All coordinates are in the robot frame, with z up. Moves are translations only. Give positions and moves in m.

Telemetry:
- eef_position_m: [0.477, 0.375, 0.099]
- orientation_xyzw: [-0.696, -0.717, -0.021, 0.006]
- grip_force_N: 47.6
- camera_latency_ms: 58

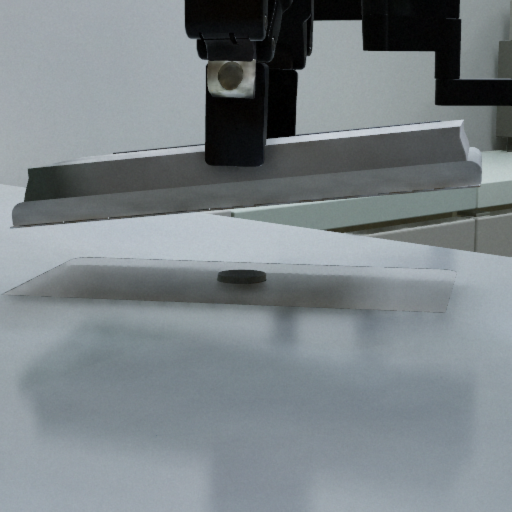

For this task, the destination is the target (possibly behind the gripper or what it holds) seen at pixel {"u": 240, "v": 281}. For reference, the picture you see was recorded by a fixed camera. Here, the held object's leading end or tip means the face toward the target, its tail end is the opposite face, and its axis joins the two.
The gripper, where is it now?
[0.477, 0.375, 0.099]
